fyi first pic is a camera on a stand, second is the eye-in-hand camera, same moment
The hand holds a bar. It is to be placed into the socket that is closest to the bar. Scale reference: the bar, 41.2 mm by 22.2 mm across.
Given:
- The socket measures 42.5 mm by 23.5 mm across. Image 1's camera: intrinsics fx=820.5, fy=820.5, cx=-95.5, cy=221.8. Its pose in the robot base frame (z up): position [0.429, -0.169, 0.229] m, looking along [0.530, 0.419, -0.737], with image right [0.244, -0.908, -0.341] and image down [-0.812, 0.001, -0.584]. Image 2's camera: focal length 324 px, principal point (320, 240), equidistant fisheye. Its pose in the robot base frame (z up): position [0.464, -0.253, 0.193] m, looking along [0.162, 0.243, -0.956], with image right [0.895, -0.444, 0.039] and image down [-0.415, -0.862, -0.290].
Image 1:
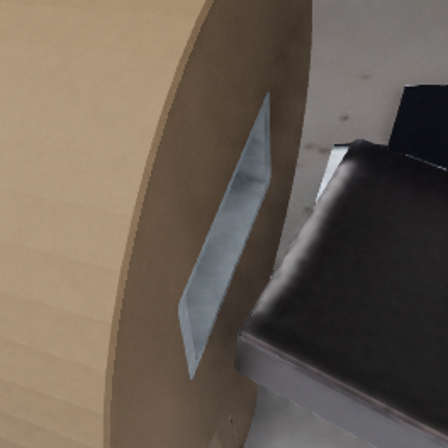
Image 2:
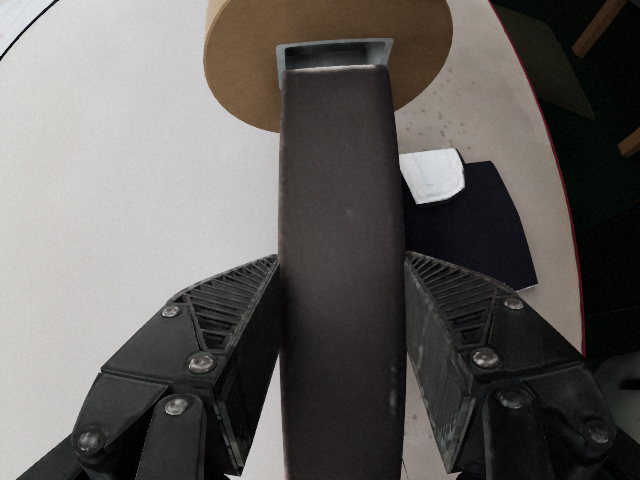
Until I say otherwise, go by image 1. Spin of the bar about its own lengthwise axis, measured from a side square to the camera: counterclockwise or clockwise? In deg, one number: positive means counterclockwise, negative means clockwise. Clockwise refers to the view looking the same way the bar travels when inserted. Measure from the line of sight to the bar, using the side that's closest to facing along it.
-21.8
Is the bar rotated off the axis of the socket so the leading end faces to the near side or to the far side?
near side
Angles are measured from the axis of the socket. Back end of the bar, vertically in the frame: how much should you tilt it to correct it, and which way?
13.1°, up
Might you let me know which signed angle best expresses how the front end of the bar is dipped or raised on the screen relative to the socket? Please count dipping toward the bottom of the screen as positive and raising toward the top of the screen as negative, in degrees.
-13.1°
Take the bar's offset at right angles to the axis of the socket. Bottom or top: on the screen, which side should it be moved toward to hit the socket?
top
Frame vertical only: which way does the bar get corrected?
Toward the top
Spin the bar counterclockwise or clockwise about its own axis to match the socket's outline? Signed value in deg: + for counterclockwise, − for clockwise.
-9.6
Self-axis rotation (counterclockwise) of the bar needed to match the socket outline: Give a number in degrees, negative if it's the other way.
-9.6
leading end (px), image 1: (291, 256)
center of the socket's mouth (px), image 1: (230, 235)
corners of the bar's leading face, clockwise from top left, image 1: (356, 133), (337, 191), (231, 370), (235, 335)
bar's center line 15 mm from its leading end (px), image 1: (379, 297)
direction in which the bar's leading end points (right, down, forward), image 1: [-0.76, -0.43, 0.48]
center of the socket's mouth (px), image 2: (334, 63)
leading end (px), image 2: (336, 80)
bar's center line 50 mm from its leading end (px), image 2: (340, 195)
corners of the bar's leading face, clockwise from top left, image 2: (281, 69), (388, 63), (384, 93), (291, 98)
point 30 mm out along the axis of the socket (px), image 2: (351, 114)
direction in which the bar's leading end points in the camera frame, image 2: [-0.01, -0.99, 0.13]
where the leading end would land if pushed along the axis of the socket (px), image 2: (330, 63)
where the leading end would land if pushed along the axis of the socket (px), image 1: (227, 242)
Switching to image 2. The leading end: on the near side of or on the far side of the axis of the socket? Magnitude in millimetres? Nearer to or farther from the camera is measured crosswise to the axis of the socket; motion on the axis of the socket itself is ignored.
0 mm
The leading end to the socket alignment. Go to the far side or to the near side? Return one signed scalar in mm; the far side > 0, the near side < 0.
0
